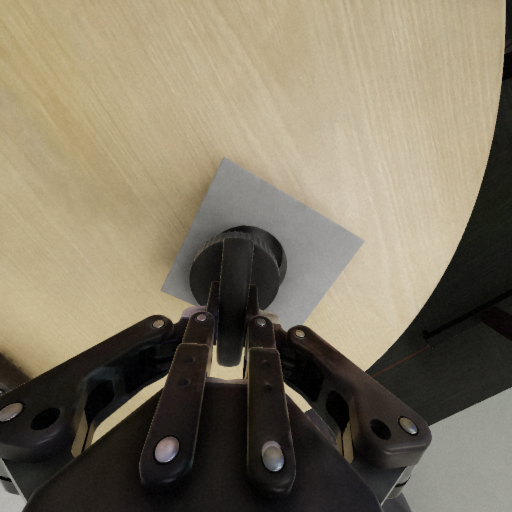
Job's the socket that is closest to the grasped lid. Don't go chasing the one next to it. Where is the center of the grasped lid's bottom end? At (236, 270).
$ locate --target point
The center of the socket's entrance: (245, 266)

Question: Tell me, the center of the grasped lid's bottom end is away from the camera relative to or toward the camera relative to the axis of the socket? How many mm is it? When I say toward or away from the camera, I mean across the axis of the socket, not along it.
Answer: away, 1.9 mm
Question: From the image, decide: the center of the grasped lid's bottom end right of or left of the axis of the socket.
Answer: left
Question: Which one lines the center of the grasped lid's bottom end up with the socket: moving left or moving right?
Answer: right
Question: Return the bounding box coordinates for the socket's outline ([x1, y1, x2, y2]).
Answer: [203, 225, 286, 302]
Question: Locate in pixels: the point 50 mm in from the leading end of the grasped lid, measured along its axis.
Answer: (233, 306)
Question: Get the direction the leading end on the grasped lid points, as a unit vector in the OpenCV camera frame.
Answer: [-0.05, -0.39, 0.92]
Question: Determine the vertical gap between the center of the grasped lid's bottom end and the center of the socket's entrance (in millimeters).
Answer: 5.0 mm
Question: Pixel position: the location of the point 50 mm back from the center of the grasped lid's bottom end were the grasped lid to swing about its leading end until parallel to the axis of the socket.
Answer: (232, 304)
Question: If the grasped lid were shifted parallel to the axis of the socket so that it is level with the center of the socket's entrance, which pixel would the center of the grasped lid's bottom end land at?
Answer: (236, 268)
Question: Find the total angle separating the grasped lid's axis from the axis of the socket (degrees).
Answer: 2 degrees
